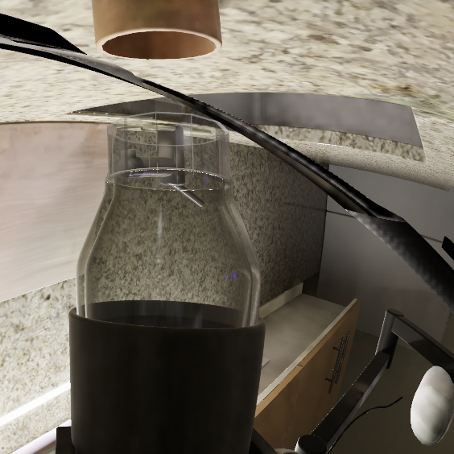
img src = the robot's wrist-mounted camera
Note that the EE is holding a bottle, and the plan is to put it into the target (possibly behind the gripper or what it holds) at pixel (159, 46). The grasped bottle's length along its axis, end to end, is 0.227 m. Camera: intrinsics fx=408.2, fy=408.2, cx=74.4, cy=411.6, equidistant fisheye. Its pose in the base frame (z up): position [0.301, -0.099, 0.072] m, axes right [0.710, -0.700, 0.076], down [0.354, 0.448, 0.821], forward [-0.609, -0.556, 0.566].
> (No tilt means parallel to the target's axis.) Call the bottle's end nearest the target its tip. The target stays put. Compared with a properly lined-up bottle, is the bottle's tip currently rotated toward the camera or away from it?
The tip is rotated 13° away from the camera.
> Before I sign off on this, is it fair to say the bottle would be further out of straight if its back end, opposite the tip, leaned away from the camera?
No
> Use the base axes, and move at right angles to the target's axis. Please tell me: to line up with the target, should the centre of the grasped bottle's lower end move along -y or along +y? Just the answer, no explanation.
-y
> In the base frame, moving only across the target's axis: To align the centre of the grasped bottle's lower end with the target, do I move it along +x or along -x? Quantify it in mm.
-x, 11.0 mm
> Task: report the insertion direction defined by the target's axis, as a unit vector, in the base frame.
[0.00, 0.00, -1.00]
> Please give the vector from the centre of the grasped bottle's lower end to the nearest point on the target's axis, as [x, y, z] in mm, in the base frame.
[-11.0, -15.6, 0.0]
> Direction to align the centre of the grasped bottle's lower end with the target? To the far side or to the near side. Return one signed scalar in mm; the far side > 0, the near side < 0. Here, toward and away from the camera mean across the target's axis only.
19.1
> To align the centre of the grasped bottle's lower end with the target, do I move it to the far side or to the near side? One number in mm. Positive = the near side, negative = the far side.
-19.1
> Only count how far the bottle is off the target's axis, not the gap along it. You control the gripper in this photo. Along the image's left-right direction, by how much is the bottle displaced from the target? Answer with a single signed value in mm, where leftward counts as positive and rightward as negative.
-0.9 mm
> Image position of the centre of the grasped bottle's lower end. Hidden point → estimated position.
(167, 131)
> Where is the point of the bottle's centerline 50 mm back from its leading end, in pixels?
(168, 273)
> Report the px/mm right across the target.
2.7
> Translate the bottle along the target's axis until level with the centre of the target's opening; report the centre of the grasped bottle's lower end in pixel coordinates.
(160, 32)
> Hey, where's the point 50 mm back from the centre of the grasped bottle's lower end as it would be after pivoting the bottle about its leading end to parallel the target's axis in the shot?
(169, 269)
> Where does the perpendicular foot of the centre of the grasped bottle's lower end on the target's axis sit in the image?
(164, 134)
